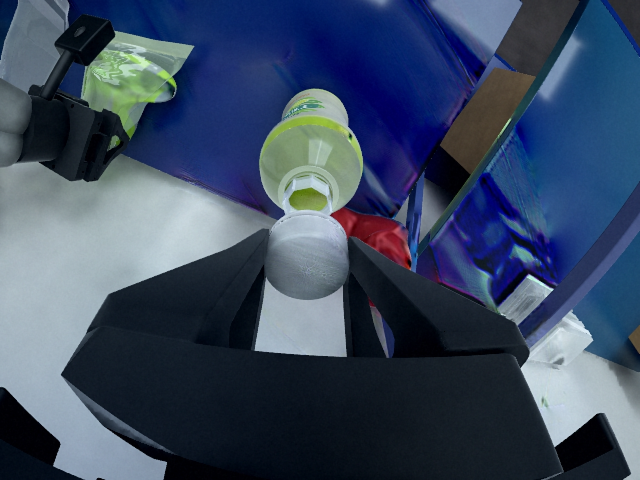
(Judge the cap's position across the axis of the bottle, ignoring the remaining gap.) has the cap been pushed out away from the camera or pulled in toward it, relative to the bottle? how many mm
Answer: pulled in toward the camera, 2 mm
